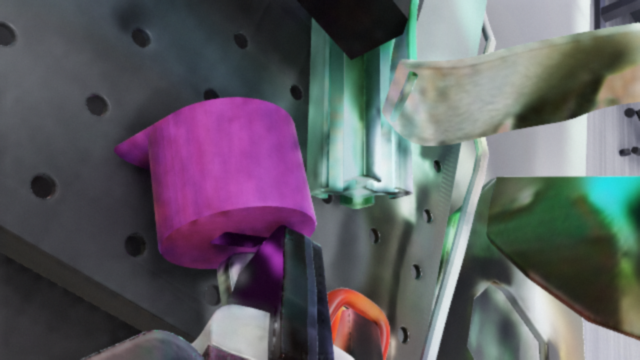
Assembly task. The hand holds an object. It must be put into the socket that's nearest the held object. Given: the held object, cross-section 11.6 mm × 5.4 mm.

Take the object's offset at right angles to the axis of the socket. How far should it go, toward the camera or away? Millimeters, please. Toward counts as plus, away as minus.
+6.0 mm
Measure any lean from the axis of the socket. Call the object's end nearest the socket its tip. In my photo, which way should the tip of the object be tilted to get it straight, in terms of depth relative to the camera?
Away from the camera
